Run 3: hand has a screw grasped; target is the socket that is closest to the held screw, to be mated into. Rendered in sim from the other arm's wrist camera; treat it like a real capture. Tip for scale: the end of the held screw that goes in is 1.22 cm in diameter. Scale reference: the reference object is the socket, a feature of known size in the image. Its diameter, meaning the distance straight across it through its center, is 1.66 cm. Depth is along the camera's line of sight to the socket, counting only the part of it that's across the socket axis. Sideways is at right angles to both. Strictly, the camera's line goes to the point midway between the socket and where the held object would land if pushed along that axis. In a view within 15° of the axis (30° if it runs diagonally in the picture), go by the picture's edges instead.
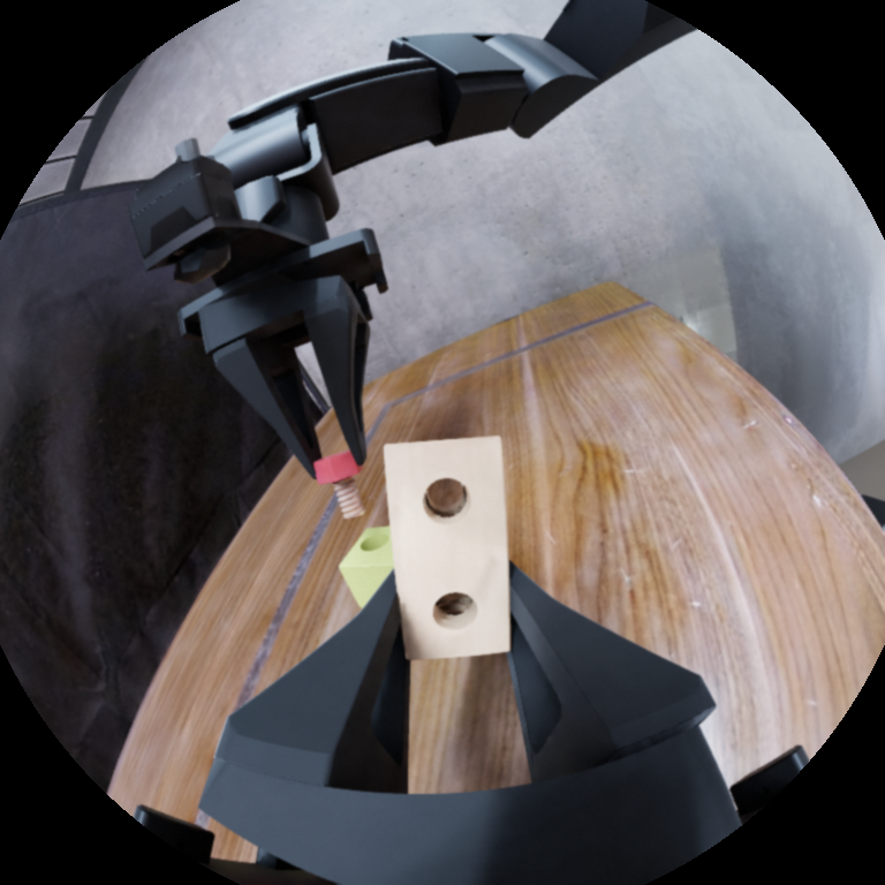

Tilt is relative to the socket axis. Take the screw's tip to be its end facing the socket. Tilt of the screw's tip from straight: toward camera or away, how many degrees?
Toward, 8°
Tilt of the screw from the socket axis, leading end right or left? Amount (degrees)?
Left, 2°
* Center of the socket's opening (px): (374, 542)
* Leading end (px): (355, 515)
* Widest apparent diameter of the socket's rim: 30 px
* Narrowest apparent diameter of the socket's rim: 14 px
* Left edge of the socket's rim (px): (360, 547)
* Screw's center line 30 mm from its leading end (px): (336, 461)
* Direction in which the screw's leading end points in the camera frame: [0.28, 0.95, 0.12]
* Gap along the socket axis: 18.6 mm
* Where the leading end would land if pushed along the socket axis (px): (367, 544)
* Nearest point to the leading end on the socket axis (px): (362, 513)
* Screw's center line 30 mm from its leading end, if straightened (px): (334, 463)
